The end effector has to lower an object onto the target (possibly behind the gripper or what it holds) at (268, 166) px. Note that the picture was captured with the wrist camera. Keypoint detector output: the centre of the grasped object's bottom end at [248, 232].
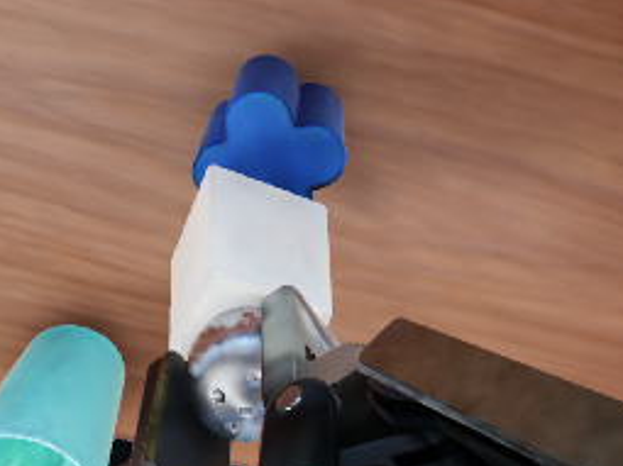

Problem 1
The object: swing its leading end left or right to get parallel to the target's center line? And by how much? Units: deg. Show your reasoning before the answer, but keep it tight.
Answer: Leading end at [248, 232]
50 mm back along its center line: [247, 328]
If it were straight, that would be at [231, 333]
The difference has a component of 14.6 px right
At about 4.5 px/mm, that's 14.6 / 4.5 = 3.2 mm
Its rear end leans asin(3.2 / 50) = 4° that way, so its leading end points left
Final answer: Right, 4°
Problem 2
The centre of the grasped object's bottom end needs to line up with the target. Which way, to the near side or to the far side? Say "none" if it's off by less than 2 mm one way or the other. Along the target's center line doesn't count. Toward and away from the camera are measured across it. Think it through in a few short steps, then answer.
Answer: Leading end at [248, 232], target at [268, 166]
Gap along the axis ≈ 8.8 mm
Pushed straight on, it lands at [250, 218]
Its miss has a component of 55.0 px to the far side
Scale that way ≈ 3.23 px/mm
Offset = 55.0 / 3.23 = 17.0 mm
Final answer: Near side
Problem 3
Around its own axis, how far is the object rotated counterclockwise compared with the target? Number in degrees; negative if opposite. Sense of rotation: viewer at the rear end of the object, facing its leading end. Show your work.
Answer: Across its leading end, its midline runs from [189, 211] to [306, 253]
Matched to the target, that would run from [194, 202] to [300, 262]
So it's rolled about 11° counterclockwise
Final answer: 11
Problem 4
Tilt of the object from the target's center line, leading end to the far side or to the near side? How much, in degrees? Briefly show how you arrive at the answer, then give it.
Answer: Leading end at [248, 232]
50 mm back along its center line: [247, 328]
If it were straight, that would be at [231, 333]
The difference has a component of 6.9 px to the near side
At about 3.84 px/mm, that's 6.9 / 3.84 = 1.8 mm
Its rear end leans asin(1.8 / 50) = 2° that way, so its leading end points to the far side
Final answer: Far side, 2°
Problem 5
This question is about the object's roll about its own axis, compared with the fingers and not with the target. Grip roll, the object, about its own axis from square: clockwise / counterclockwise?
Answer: Counterclockwise
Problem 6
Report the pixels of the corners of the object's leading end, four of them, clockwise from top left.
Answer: [210, 161], [328, 204], [284, 299], [170, 260]
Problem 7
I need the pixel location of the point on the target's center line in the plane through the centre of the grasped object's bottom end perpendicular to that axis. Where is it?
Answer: [266, 178]
